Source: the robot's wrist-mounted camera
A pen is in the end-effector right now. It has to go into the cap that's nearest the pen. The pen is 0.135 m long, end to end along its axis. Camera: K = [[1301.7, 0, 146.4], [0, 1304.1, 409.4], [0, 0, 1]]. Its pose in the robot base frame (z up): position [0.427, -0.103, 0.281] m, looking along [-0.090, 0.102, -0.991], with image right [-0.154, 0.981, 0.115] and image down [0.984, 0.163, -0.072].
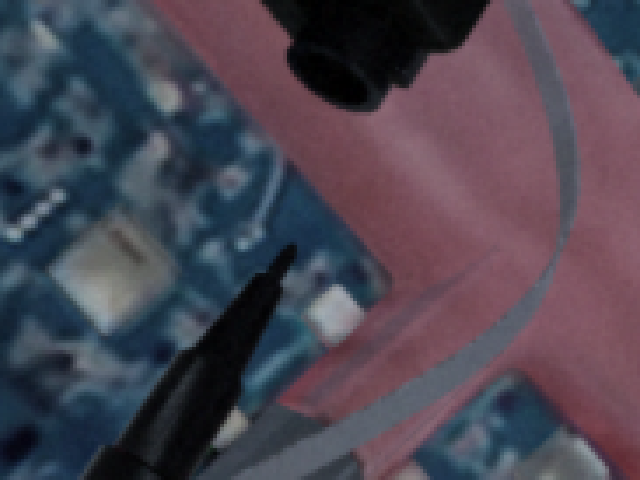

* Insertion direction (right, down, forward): [0.54, -0.83, 0.16]
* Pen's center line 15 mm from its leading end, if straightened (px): (212, 373)

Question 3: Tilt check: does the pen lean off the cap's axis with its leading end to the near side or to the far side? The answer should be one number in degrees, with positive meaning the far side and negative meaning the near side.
-1

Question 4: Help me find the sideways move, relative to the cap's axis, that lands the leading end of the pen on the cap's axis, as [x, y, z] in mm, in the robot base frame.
[-2.2, -5.2, -2.4]

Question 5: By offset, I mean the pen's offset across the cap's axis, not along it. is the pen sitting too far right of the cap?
yes

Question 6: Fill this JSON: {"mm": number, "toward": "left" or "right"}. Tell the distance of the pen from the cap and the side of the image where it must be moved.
{"mm": 6, "toward": "left"}
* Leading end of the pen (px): (294, 244)
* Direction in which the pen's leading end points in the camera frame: [0.55, -0.82, 0.14]
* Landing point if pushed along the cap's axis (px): (386, 101)
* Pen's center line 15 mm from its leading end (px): (210, 372)

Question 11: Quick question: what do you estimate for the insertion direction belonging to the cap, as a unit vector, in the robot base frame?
[-0.91, 0.41, -0.03]
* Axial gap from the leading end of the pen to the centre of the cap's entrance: 18 mm

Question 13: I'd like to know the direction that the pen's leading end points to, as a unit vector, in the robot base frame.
[-0.91, 0.42, -0.02]

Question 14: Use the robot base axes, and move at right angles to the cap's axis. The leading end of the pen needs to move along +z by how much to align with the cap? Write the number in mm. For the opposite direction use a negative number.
-2

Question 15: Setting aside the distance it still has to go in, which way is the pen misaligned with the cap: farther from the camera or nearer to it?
Nearer
